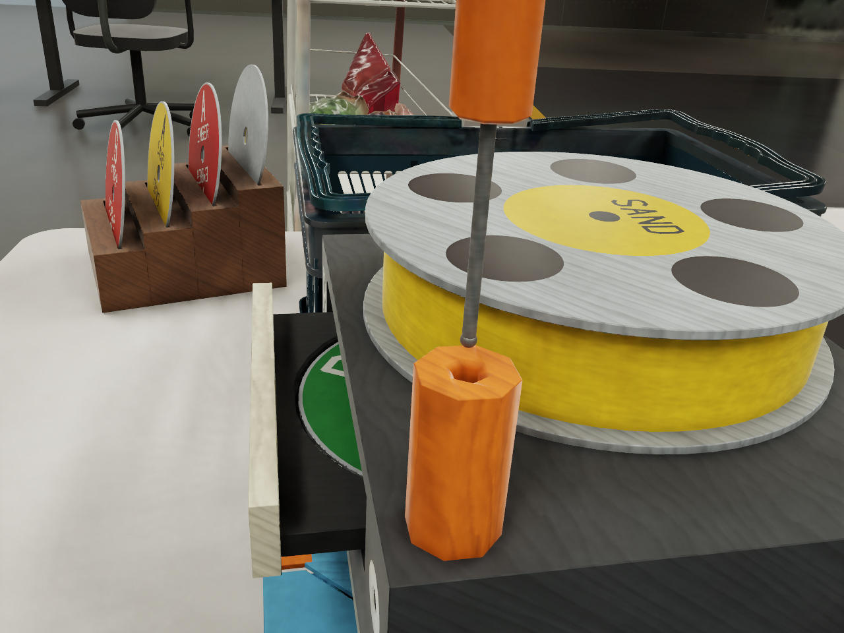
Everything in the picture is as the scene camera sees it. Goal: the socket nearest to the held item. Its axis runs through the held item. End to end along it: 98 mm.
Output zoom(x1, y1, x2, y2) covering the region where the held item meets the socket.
zoom(360, 210, 580, 430)
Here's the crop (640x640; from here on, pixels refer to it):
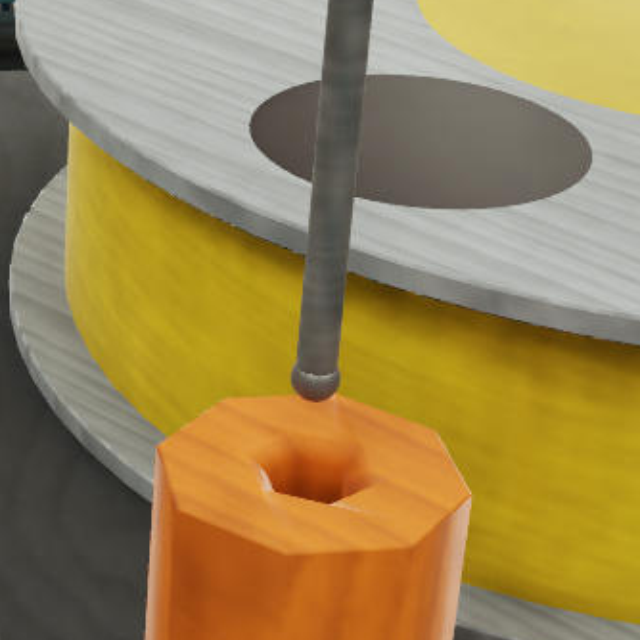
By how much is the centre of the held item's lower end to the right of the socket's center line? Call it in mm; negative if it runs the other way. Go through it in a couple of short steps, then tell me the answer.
Lower end at (313, 399), socket at (312, 467)
Gap along the axis ≈ 6.6 mm
Pushed straight in, it lands at (306, 477)
Its miss has a component of 5.6 px to the left
Scale that way ≈ 13.56 px/mm
Offset = 5.6 / 13.56 = 0.4 mm
Answer: -0.4
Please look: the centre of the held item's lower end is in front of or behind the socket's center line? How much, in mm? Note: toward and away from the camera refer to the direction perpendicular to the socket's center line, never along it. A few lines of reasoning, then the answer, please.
Lower end at (313, 399), socket at (312, 467)
Gap along the axis ≈ 6.6 mm
Pushed straight in, it lands at (306, 477)
Its miss has a component of 10.3 px toward the viewer
Scale that way ≈ 7.04 px/mm
Offset = 10.3 / 7.04 = 1.5 mm
Answer: 1.5 mm in front
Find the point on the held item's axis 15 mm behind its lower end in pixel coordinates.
(331, 210)
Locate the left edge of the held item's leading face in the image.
(289, 396)
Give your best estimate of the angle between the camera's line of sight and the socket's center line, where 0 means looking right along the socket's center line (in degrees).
59
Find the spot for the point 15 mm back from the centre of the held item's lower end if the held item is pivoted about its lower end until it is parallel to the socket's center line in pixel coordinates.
(331, 210)
